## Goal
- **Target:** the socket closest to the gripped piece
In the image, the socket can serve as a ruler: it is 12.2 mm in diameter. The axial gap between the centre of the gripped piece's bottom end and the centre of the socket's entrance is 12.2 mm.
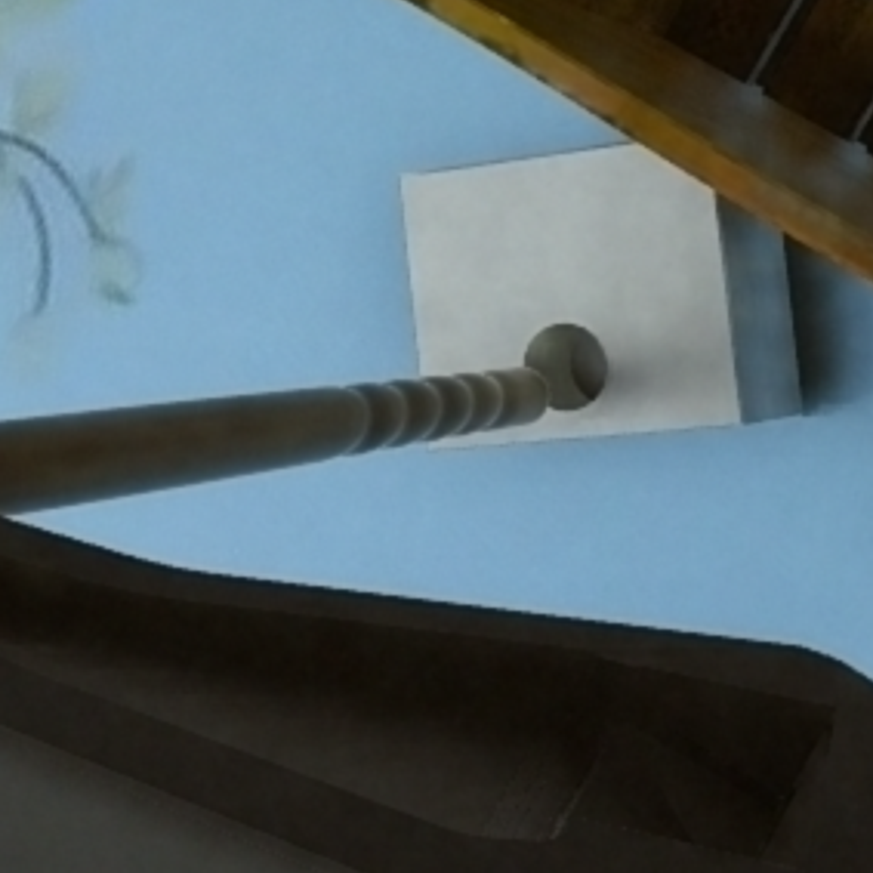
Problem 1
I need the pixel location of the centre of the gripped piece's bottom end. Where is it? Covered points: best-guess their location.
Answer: (524, 395)
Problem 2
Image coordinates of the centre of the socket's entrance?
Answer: (565, 367)
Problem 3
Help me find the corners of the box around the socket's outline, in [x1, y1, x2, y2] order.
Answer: [522, 322, 608, 411]
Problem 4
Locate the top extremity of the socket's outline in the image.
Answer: (560, 323)
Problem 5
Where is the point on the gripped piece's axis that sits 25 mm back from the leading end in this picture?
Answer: (459, 404)
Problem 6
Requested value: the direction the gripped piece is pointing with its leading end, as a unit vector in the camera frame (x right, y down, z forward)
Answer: [0.44, 0.04, 0.90]
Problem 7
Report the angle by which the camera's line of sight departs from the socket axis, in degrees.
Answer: 18
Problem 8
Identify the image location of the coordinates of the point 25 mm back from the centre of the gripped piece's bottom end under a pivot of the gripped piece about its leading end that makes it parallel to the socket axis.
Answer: (456, 402)
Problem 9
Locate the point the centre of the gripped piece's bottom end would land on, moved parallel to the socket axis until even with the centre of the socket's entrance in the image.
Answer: (553, 392)
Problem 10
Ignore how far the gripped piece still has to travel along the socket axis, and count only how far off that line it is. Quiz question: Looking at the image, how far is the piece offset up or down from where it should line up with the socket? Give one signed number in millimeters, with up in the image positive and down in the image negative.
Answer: -3.4 mm
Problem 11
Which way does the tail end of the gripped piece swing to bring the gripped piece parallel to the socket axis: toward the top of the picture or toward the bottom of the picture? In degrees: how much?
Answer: 1° up
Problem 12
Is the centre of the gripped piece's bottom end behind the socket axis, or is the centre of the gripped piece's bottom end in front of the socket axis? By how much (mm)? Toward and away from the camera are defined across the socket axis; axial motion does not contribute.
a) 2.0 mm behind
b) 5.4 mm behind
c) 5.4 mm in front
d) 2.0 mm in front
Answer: a
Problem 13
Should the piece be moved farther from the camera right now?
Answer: No
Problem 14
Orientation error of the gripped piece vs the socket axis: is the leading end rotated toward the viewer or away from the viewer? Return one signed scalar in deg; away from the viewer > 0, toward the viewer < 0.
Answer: 1
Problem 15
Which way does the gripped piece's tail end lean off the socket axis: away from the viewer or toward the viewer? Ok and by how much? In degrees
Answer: 1° toward
